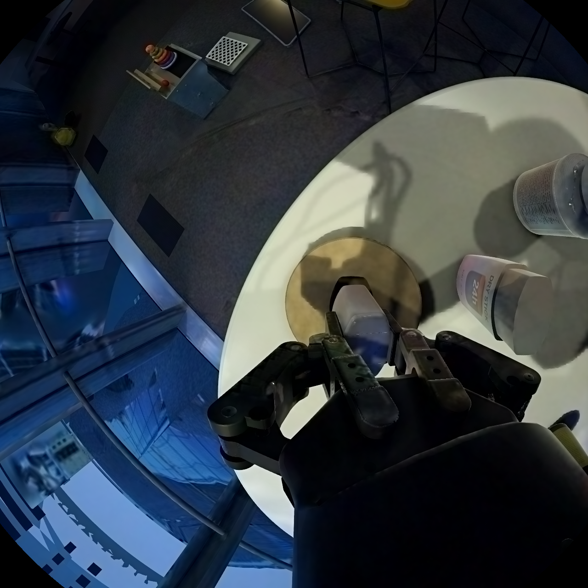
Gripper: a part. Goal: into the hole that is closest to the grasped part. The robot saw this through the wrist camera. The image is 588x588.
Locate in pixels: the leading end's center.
[352, 314]

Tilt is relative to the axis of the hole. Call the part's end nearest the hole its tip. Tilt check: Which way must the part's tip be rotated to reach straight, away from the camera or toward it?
The tip must be rotated 7° away from the camera.

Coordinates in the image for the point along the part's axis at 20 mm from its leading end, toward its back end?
[358, 329]

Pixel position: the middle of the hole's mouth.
[351, 309]

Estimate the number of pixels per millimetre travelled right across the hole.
1.4

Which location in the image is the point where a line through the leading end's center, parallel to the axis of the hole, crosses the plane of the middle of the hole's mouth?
[353, 310]

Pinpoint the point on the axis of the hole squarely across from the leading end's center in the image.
[350, 313]

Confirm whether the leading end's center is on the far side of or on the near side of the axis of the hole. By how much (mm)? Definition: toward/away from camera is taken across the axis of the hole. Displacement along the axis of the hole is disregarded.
Far side, 0.7 mm

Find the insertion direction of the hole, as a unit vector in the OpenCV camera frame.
[0.31, -0.23, 0.92]
